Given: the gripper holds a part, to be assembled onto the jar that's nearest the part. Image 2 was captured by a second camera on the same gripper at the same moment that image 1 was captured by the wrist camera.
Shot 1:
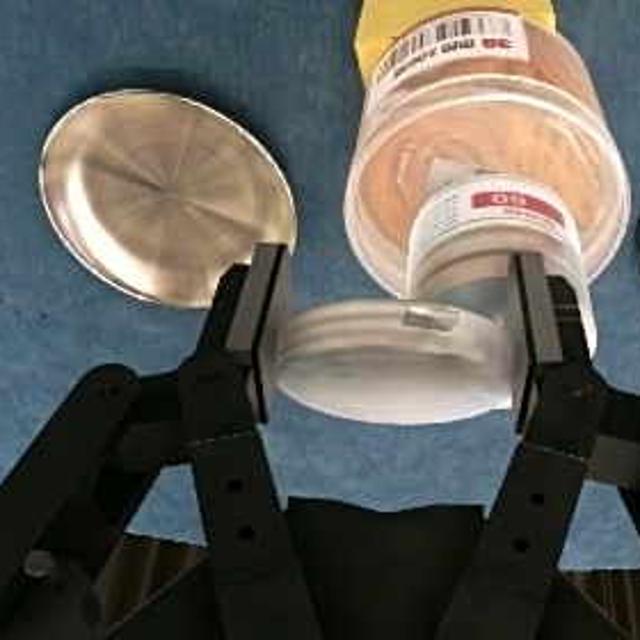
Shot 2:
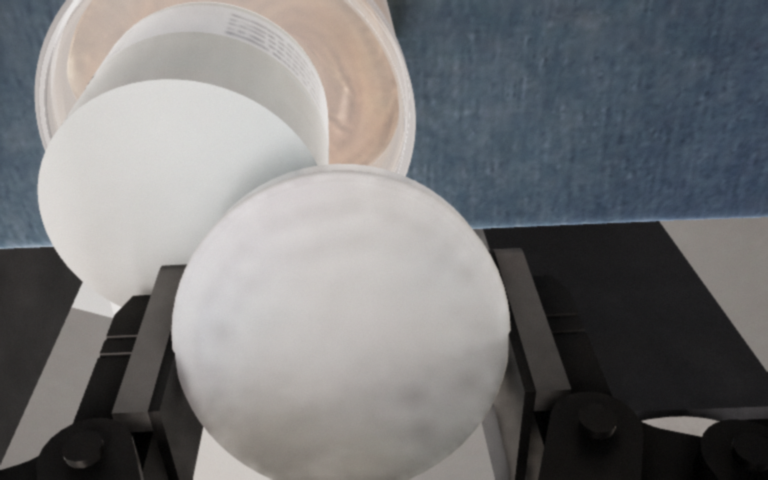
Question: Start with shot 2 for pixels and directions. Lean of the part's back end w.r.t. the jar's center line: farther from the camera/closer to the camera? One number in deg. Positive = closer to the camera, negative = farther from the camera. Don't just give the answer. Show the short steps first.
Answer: If it were straight, the part would be seen about 39° from end-on
It's seen about 18° from end-on
Its back end leans 39 - 18 = 21° closer to the camera, so its leading end points farther from the camera
Final answer: 21

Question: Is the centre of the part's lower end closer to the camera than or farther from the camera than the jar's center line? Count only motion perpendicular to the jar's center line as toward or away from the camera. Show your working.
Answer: Shot 2: leading end at [343, 320], jar at [186, 214]
Shot 1: leading end at [395, 347], jar at [500, 348]
Let g be the gap along the axis, d the offset away from shot 2's camera, and s the offset to the right in shot 2
s ≈ 27.7 mm
In shot 2 it looks 9.8 mm out along the axis: 0.53 g + 0.83 d - 0.16 s = 9.8
In shot 1 it looks -1.5 mm out along the axis: 0.73 g - 0.64 d - 0.23 s = -1.5
Solving: g = 13.9 mm, d = 8.3 mm
Final answer: Farther

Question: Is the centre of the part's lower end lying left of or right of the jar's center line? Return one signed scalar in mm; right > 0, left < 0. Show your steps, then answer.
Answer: Leading end at [343, 320], jar at [186, 214]
Gap along the axis ≈ 14.0 mm
Pushed straight on, it lands at [341, 271]
Its miss has a component of 159.8 px right
Scale that way ≈ 5.77 px/mm
Offset = 159.8 / 5.77 = 27.7 mm
Final answer: 27.7

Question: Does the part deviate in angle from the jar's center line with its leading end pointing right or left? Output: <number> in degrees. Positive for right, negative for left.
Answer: 5
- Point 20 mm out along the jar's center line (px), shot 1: [503, 411]
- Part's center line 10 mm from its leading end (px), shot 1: [393, 389]
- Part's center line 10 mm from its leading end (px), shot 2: [342, 340]
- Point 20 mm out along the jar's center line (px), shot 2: [166, 284]
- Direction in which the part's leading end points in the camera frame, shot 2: [-0.04, -0.21, 0.98]
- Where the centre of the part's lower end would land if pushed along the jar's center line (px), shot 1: [399, 304]

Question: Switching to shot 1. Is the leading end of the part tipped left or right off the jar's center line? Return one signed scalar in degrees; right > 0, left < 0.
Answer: 0
